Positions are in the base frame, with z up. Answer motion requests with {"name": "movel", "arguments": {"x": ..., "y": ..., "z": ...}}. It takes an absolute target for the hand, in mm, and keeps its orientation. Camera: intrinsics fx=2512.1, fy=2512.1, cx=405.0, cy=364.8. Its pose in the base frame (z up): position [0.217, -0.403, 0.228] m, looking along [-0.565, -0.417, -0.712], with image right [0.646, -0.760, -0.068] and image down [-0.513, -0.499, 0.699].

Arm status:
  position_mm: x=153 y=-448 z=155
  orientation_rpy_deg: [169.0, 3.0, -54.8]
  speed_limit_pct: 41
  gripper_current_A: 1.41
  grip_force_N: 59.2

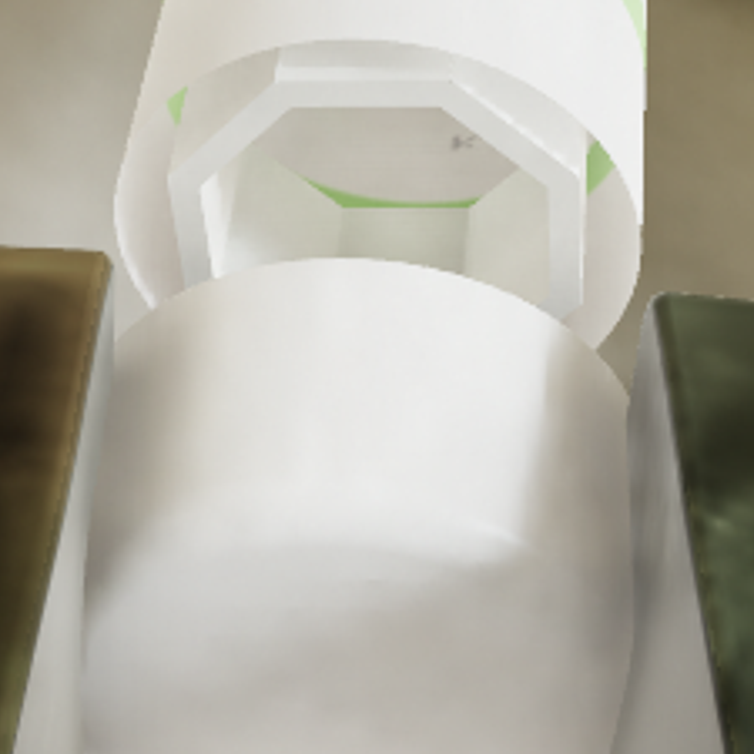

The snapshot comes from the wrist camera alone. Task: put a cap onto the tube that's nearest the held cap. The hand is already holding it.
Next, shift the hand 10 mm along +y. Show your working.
Now at x=153 y=-448 z=155
Move by x=0 y=10 z=0
x: 153 + 0 = 153
y: -448 + 10 = -438
z: 155 + 0 = 155
Final answer: {"name": "movel", "arguments": {"x": 153, "y": -438, "z": 155}}
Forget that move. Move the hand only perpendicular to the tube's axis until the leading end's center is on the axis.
{"name": "movel", "arguments": {"x": 156, "y": -445, "z": 155}}
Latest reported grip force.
59.2 N
